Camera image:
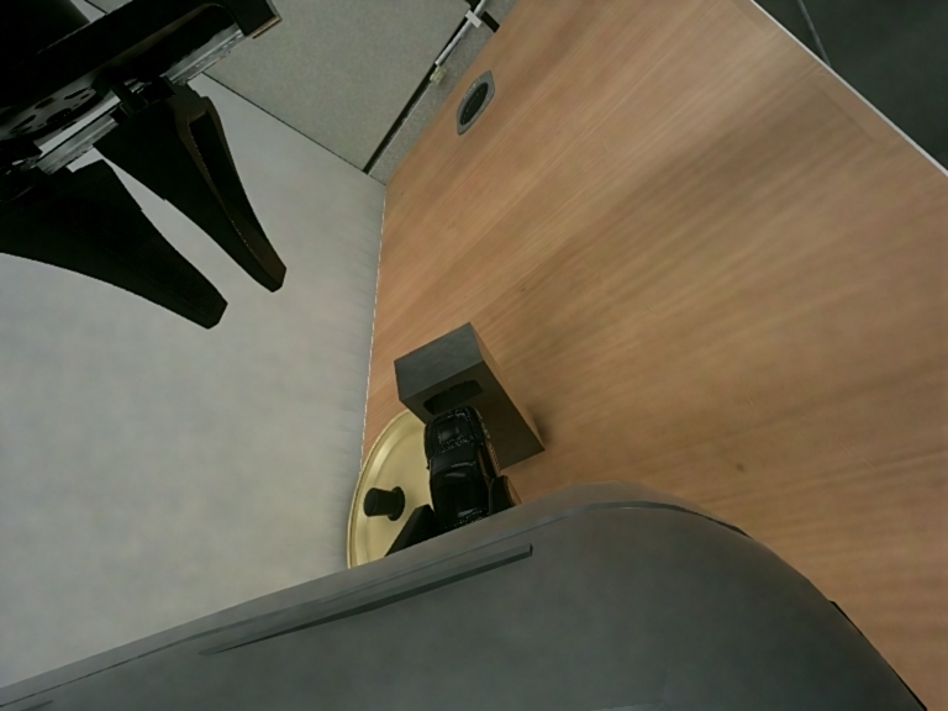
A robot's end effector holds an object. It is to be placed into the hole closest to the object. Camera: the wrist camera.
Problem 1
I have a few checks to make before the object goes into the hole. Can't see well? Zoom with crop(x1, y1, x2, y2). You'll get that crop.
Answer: crop(350, 300, 560, 510)
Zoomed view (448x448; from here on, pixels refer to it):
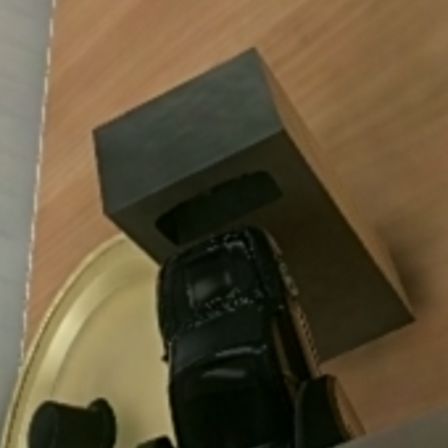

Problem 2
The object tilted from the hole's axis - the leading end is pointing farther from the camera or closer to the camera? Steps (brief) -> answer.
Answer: If it were straight, the object would be seen about 53° from end-on
It's seen about 61° from end-on
Its rear end leans 61 - 53 = 8° farther from the camera, so its leading end points closer to the camera
Answer: closer
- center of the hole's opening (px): (217, 207)
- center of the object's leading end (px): (210, 242)
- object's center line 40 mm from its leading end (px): (256, 422)
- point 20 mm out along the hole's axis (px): (236, 280)
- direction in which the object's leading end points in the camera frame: [-0.25, -0.78, 0.58]
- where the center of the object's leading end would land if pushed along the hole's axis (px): (202, 210)
